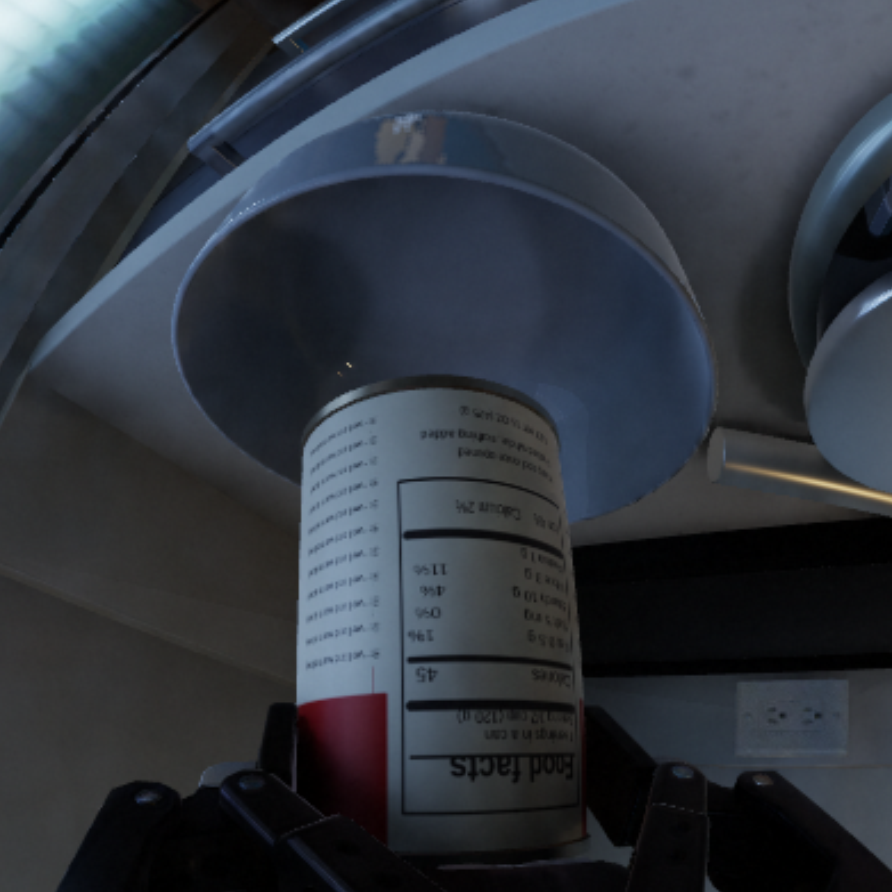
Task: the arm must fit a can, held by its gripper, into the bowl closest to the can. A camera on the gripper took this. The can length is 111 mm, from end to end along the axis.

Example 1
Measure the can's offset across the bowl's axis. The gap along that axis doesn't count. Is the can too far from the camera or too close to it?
Too close to the camera, by 7 mm.
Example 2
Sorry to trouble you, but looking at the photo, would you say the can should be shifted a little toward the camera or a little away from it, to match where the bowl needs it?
away
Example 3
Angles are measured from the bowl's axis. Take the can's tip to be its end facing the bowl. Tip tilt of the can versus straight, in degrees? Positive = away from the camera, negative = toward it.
-4°
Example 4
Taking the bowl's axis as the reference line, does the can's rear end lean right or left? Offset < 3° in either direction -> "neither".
Right
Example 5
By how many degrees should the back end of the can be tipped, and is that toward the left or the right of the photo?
10°, toward the left.
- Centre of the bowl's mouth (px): (438, 402)
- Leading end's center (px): (430, 451)
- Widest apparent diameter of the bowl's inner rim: 531 px
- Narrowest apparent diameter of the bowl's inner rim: 346 px
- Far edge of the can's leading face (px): (421, 505)
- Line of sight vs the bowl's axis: 51°
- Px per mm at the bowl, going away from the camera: 1.9
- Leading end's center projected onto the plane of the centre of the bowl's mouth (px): (439, 388)
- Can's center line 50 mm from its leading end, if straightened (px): (405, 609)
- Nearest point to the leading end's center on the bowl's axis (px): (429, 464)
